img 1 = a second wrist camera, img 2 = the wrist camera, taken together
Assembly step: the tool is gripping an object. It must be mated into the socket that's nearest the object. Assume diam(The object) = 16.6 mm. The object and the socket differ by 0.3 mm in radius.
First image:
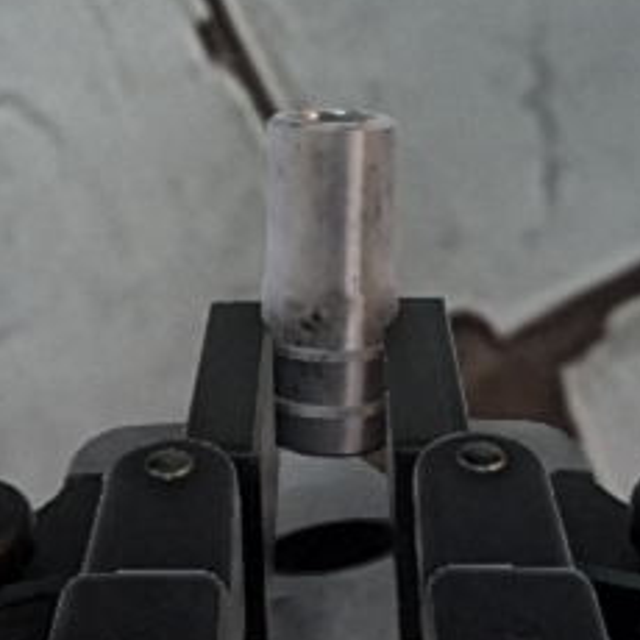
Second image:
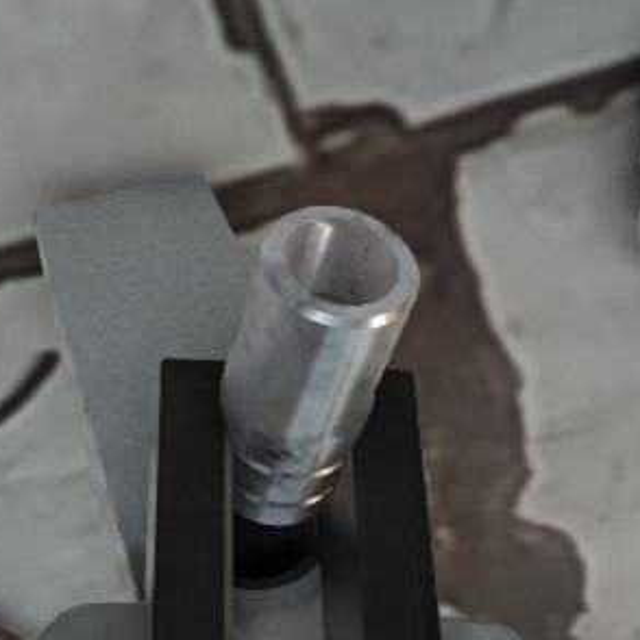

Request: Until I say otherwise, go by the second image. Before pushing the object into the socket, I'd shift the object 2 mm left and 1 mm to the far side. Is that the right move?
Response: No. Tilt the object's back end 10.8° left and 7.1° to the far side, pivoting on its leading end. Then make that move, and guide it straight in.
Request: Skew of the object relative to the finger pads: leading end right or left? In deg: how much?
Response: 2.3° left
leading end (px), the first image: (328, 434)
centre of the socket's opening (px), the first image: (331, 545)
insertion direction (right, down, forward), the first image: [0.17, 0.98, -0.11]
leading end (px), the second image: (269, 465)
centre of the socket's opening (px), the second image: (254, 519)
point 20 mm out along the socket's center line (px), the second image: (251, 421)
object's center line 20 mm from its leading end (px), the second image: (302, 372)
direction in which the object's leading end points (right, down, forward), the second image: [-0.11, 0.68, 0.72]
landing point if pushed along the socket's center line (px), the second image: (271, 528)
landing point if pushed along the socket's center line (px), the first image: (347, 546)
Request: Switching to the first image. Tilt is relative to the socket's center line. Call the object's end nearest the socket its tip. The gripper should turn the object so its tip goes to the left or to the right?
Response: So the tip goes to the right.
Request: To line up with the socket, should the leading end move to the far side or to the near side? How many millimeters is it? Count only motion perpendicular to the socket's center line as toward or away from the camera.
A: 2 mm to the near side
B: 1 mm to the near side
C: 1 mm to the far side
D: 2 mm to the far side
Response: D
